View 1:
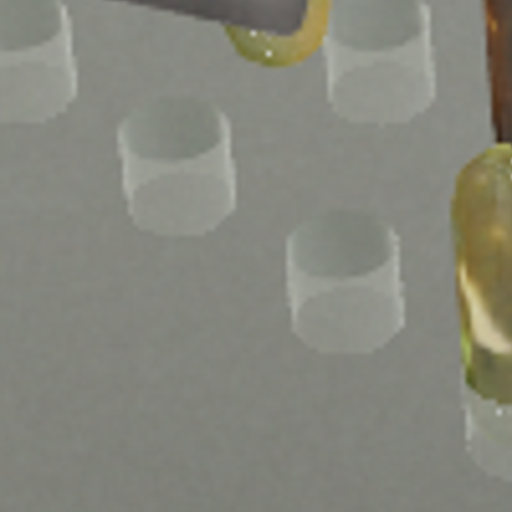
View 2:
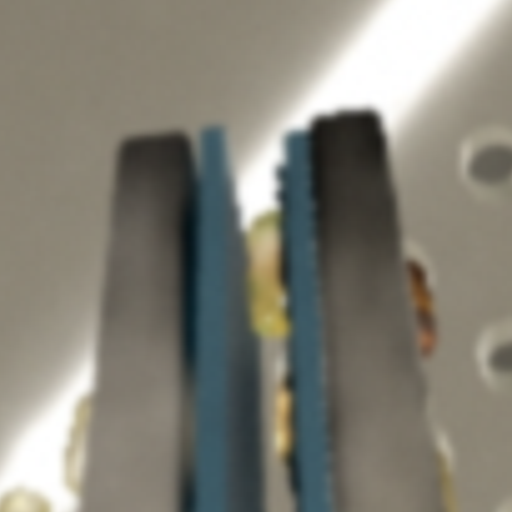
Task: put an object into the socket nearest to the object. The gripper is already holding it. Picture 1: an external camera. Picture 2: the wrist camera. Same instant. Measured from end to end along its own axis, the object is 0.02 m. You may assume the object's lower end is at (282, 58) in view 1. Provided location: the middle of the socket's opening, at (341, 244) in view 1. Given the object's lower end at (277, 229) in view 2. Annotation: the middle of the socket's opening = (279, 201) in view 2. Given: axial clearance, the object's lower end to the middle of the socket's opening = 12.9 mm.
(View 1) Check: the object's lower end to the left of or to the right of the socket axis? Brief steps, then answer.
Leading end at (282, 58), socket at (341, 244)
Gap along the axis ≈ 12.9 mm
Pushed straight in, it lands at (299, 241)
Its miss has a component of 41.0 px to the left
Scale that way ≈ 17.64 px/mm
Offset = 41.0 / 17.64 = 2.3 mm
Answer: Left
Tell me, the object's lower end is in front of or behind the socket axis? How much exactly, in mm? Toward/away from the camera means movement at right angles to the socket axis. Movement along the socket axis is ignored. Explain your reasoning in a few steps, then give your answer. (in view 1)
View 1: leading end at (282, 58), socket at (341, 244)
View 2: leading end at (277, 229), socket at (279, 201)
Let g be the gap along the axis, d the offset away from view 1's camera, and s the offset to the right in view 1
s ≈ -2.3 mm
In view 1 it looks 10.6 mm out along the axis: 0.79 g + 0.61 d = 10.6
In view 2 it looks -0.1 mm across the axis (right is positive): 0.95 d + 0.31 s = -0.1
Solving: g = 12.9 mm, d = 0.6 mm
Answer: 0.6 mm behind
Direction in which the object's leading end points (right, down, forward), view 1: [0.11, 0.83, 0.54]
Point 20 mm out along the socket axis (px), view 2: (276, 285)
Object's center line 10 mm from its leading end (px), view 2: (275, 271)
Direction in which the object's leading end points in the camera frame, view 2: [0.05, -0.40, 0.92]
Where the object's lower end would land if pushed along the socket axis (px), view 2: (278, 179)
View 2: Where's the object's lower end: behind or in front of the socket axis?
In front
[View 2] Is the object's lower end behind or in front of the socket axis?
In front
